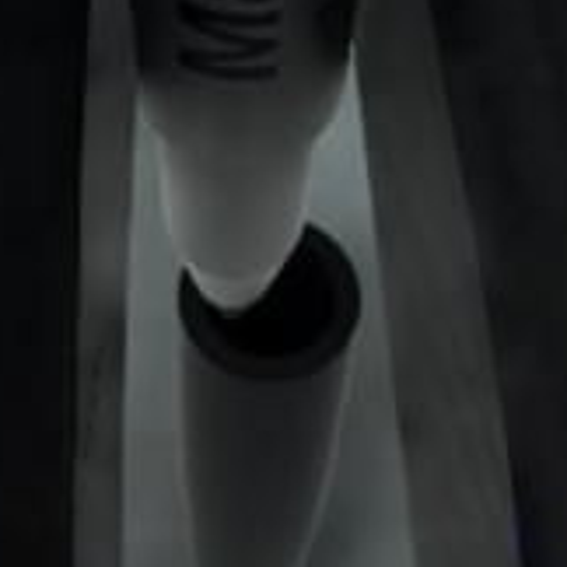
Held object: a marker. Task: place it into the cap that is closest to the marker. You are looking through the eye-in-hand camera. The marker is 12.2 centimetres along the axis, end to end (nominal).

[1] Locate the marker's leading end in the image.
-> (231, 309)
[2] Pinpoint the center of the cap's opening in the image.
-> (269, 294)
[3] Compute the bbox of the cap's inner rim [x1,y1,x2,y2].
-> [202, 235, 335, 358]
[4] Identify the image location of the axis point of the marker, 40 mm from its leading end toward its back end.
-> (241, 15)
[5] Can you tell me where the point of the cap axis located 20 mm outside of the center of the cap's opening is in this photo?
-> (284, 115)
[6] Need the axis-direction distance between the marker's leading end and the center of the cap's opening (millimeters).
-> 4 mm
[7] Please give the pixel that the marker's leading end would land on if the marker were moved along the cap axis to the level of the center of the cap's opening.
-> (230, 340)
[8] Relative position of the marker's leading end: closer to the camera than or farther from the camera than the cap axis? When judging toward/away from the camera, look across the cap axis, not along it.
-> closer
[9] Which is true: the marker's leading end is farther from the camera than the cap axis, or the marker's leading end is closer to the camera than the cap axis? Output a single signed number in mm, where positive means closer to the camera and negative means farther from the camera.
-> 4
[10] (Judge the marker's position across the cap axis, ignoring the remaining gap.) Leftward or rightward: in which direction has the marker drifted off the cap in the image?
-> Leftward
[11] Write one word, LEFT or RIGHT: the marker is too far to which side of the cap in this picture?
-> LEFT
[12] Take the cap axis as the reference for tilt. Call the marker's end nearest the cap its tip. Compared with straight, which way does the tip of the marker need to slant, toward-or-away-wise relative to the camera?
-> Toward the camera
